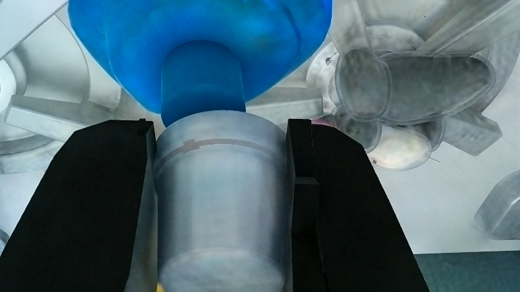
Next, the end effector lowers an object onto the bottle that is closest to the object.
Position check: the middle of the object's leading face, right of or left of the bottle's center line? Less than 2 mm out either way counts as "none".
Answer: Right
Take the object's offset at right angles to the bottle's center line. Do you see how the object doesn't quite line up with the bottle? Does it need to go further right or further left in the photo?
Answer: It needs to go further left.
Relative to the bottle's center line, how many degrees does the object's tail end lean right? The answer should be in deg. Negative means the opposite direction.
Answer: -4.4
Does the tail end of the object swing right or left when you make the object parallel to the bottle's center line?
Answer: Right
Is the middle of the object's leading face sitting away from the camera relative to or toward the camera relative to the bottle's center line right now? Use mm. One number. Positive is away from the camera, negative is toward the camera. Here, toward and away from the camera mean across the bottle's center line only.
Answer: 1.8
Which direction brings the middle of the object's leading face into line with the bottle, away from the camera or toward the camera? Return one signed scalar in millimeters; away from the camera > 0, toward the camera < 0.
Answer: -1.8
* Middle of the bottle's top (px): (203, 116)
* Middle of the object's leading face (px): (225, 157)
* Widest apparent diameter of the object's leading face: 143 px
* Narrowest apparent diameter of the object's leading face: 91 px
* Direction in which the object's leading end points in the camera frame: [-0.02, -0.76, 0.65]
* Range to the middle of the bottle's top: 10.3 cm
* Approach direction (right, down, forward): [-0.10, -0.76, 0.64]
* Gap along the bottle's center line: 8.5 mm
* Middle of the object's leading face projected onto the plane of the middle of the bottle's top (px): (222, 122)
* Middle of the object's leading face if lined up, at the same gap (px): (205, 152)
